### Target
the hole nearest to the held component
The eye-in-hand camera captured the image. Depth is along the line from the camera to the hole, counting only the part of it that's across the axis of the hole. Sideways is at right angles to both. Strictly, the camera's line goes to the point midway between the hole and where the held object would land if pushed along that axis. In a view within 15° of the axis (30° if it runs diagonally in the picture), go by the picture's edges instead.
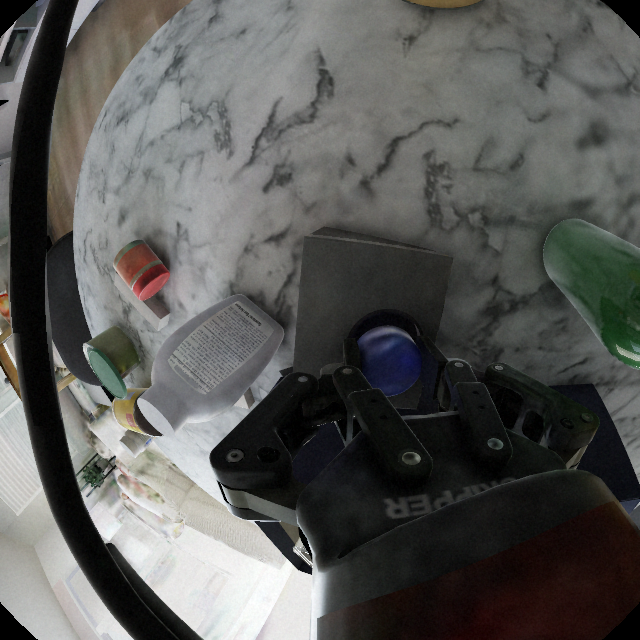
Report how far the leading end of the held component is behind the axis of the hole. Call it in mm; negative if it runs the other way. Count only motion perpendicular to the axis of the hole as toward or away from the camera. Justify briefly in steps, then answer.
Leading end at (383, 355), hole at (385, 347)
Gap along the axis ≈ 3.0 mm
Pushed straight in, it lands at (383, 353)
Its miss has a component of 4.6 px away from the viewer
Scale that way ≈ 1.5 px/mm
Offset = 4.6 / 1.5 = 3.1 mm
Final answer: 3.1
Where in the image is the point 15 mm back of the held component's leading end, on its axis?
(388, 368)
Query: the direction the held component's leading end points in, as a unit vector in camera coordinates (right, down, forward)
[0.02, -0.37, 0.93]
